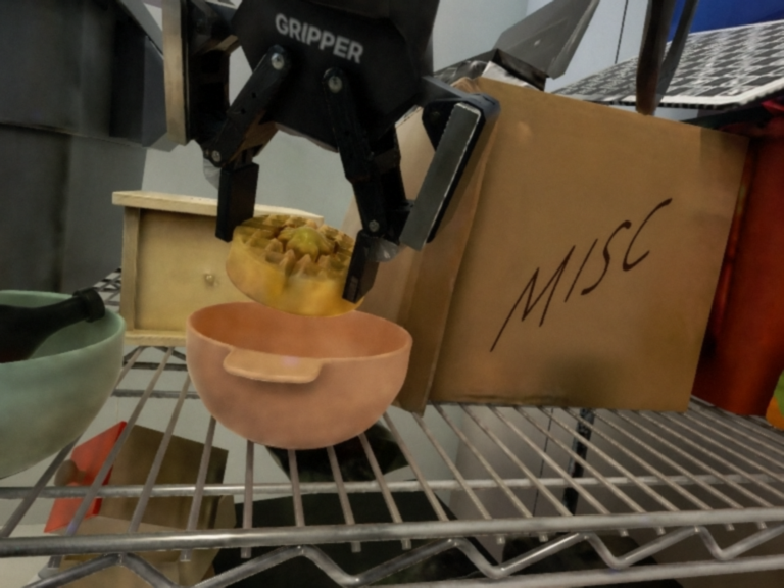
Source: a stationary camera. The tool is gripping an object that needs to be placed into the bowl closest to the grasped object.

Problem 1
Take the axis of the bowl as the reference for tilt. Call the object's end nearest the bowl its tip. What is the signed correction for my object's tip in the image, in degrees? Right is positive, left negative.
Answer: 8°
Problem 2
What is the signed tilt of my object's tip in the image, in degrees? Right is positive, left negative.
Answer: -8°
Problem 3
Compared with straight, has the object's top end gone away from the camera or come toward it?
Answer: Toward
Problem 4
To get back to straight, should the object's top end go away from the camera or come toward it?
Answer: Away
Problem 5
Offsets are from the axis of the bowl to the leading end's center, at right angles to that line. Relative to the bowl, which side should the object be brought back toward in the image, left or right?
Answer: Right
